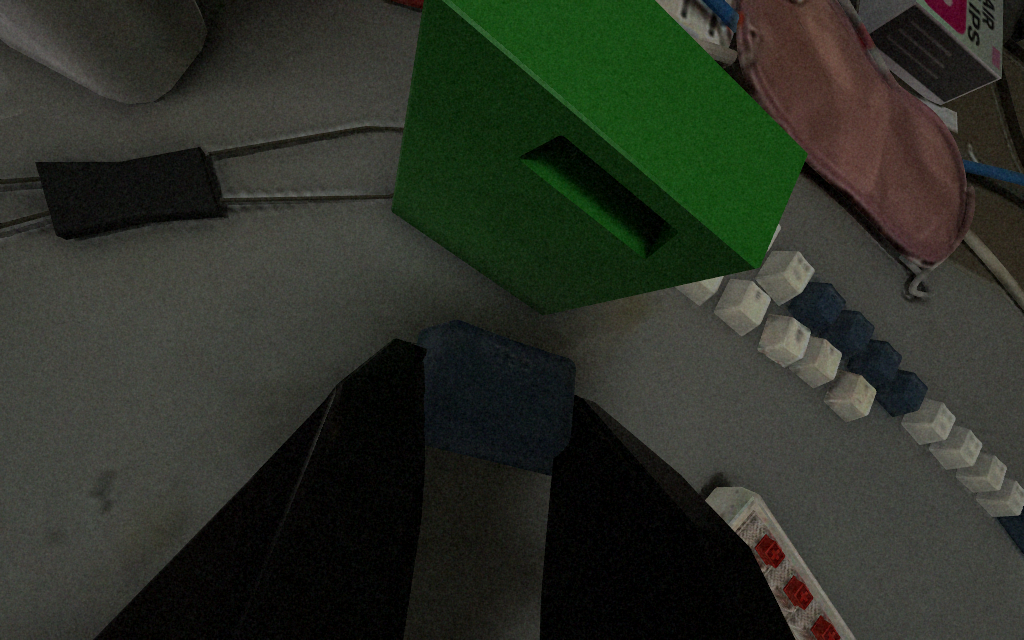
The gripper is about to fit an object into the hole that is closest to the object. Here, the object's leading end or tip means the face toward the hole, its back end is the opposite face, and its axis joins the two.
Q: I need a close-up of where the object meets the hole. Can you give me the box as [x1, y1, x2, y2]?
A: [320, 30, 800, 510]
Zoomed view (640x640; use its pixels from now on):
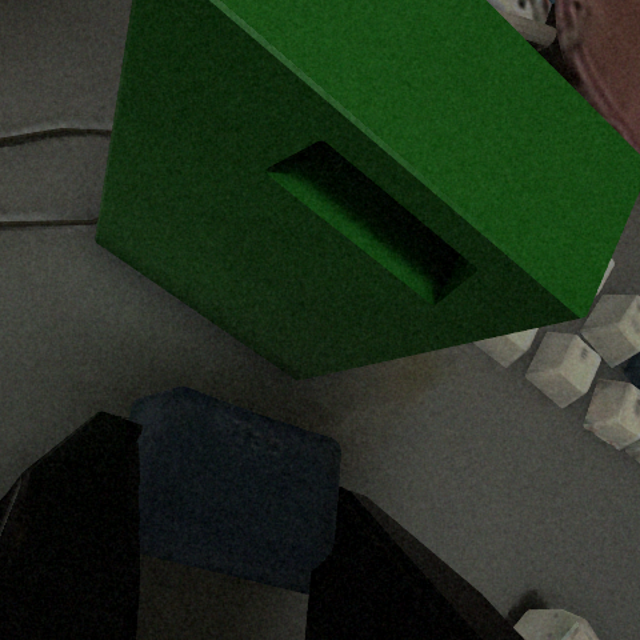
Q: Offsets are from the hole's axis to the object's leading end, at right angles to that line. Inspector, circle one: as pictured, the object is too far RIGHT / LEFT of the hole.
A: Left
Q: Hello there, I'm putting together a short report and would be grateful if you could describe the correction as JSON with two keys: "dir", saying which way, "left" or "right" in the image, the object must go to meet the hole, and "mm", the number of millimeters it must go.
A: {"dir": "right", "mm": 2}
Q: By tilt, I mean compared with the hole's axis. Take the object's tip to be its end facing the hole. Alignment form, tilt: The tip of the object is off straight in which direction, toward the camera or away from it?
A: The tip is off straight by 15° away from the camera.
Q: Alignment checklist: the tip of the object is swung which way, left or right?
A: left
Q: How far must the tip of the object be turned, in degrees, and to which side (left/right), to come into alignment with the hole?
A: 18 degrees, right
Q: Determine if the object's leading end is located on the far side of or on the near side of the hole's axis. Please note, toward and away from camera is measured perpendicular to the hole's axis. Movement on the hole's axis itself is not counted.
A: Far side
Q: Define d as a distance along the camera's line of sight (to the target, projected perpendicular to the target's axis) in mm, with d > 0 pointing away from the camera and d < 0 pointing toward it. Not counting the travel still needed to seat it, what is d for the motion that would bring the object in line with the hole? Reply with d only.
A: -6
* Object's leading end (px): (249, 419)
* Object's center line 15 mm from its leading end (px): (227, 538)
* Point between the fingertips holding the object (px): (242, 470)
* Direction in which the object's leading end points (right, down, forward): [0.16, -0.87, 0.47]
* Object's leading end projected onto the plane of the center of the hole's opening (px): (351, 243)
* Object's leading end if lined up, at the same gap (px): (267, 417)
